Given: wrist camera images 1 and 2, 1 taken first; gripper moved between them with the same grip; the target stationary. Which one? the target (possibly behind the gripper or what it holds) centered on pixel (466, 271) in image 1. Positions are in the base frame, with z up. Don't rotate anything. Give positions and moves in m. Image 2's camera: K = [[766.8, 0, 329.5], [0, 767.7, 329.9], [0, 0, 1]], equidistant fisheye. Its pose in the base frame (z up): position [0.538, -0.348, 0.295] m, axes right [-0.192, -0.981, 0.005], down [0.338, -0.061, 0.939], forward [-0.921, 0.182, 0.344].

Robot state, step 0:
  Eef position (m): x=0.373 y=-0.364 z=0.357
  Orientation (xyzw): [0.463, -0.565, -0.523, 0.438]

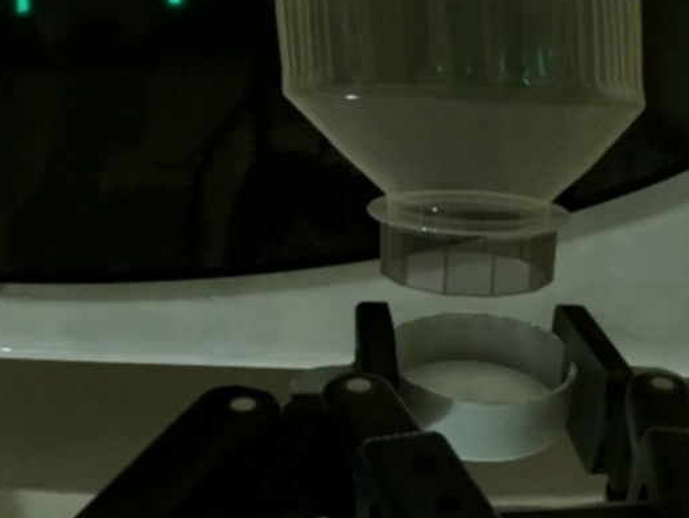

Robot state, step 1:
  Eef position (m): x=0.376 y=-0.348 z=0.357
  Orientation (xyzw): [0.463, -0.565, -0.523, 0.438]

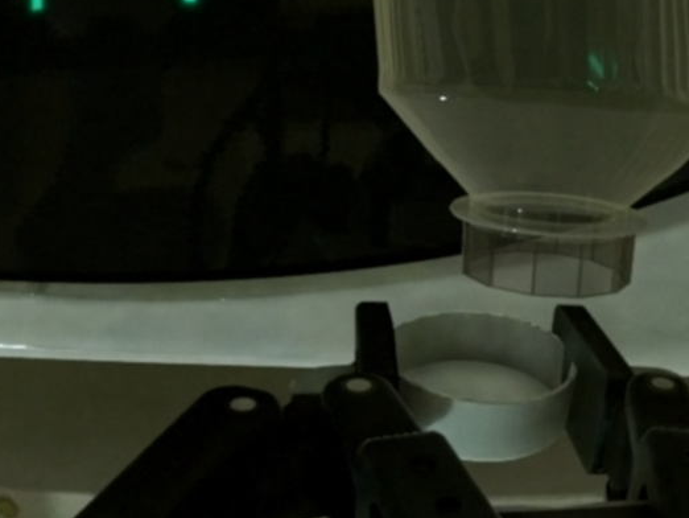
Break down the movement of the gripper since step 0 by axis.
x=0.003 y=0.016 z=0.000
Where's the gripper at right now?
x=0.376 y=-0.348 z=0.357
